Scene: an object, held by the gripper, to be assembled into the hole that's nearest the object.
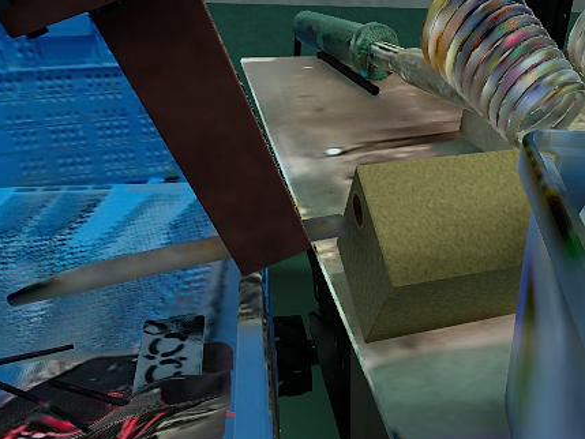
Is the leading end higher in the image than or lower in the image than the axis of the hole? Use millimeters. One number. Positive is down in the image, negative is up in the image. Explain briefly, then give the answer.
Leading end at (346, 223), hole at (357, 210)
Gap along the axis ≈ 3.4 mm
Pushed straight in, it lands at (357, 222)
Its miss has a component of 12.0 px down in the image
Scale that way ≈ 3.67 px/mm
Offset = 12.0 / 3.67 = 3.3 mm
Answer: +3.3

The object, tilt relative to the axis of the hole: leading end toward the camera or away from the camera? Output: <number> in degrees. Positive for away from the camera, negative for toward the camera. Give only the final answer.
-3

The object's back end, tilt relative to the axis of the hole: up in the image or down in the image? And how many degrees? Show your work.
Leading end at (346, 223)
50 mm back along its center line: (158, 263)
If it were straight, that would be at (154, 249)
The difference has a component of 14.2 px down in the image
At about 4.01 px/mm, that's 14.2 / 4.01 = 3.5 mm
Its back end leans asin(3.5 / 50) = 4° that way, so its leading end points up in the image
Answer: 4° down
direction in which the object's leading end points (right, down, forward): [0.94, -0.24, 0.25]
